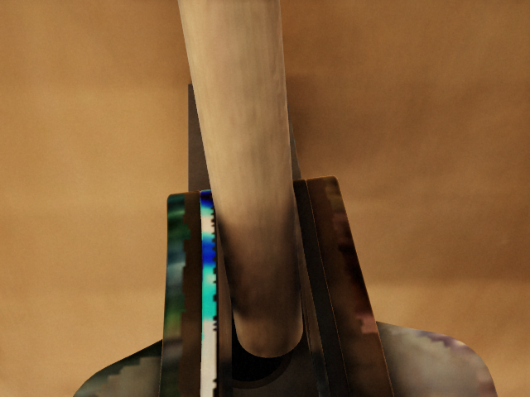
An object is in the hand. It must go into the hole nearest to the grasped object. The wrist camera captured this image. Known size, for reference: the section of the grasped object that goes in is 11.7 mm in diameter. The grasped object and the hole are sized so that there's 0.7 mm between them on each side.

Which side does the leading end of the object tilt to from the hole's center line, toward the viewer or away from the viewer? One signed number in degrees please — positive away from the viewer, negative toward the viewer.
-9
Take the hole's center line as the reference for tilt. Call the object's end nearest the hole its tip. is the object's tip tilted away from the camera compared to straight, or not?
no
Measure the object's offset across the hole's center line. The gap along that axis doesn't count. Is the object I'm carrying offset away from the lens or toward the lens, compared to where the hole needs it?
It's offset away from the lens.
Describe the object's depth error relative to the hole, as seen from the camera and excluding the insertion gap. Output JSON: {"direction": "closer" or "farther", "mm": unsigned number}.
{"direction": "farther", "mm": 1.5}
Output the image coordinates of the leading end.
(270, 332)
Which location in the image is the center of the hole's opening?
(249, 346)
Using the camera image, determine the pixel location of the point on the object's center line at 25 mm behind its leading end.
(256, 225)
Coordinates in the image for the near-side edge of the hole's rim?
(254, 381)
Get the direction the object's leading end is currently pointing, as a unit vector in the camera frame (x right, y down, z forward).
[0.08, 0.78, 0.62]
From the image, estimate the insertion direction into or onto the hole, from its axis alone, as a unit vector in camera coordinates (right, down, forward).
[0.07, 0.67, 0.74]
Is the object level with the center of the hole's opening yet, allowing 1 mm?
yes
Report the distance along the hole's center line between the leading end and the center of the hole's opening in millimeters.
0.9 mm
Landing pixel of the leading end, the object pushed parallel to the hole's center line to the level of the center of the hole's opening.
(270, 335)
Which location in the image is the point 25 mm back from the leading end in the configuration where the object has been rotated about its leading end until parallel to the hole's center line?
(258, 245)
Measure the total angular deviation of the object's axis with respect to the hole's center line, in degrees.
9
